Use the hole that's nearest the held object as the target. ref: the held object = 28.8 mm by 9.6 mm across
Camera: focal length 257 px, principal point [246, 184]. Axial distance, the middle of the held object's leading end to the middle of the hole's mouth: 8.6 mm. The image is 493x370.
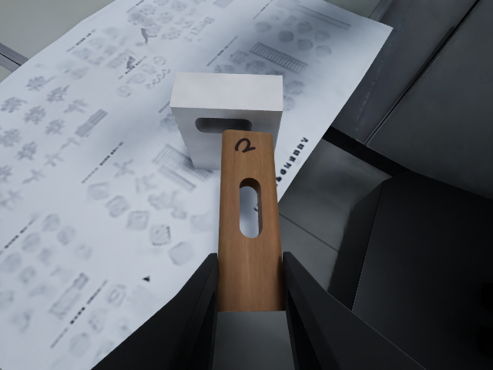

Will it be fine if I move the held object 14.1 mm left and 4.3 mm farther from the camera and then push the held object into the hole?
Not yet. Tilt the held object's back end 3 degrees left and 4 degrees farther from the camera, pivoting on its leading end. Twist it 8 degrees counterclockwise, as seen from its back end. Then make that move, and push it straight in.
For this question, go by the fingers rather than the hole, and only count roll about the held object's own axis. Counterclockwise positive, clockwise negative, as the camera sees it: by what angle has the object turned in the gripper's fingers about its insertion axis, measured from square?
-9°
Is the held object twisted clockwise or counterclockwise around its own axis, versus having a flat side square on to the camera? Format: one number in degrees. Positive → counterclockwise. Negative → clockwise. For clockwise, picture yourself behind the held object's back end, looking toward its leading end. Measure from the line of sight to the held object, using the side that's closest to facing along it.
-9
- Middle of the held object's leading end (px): [247, 136]
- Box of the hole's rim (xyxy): [195, 117, 252, 134]
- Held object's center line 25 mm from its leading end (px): [248, 174]
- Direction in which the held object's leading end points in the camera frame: [-0.02, -0.89, 0.45]
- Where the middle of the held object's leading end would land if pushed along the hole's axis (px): [248, 123]
